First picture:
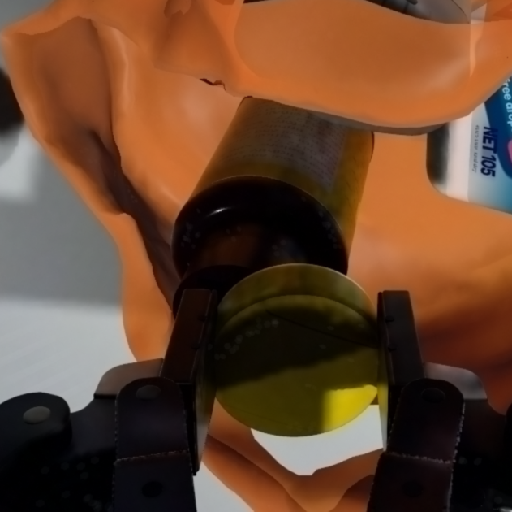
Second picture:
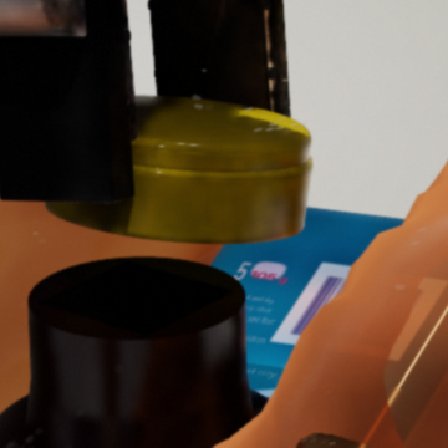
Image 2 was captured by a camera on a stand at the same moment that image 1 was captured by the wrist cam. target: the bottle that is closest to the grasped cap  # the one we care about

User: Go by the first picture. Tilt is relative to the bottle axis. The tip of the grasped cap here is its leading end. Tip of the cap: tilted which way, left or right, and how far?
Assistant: 11° to the left
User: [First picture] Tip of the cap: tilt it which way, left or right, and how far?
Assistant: 11° to the right
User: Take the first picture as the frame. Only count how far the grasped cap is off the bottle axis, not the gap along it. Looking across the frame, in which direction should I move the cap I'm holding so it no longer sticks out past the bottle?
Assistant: To the left.
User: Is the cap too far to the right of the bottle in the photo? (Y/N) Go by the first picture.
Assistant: Y
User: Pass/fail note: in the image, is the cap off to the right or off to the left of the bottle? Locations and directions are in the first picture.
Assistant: Off to the right
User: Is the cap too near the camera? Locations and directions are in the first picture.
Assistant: Yes
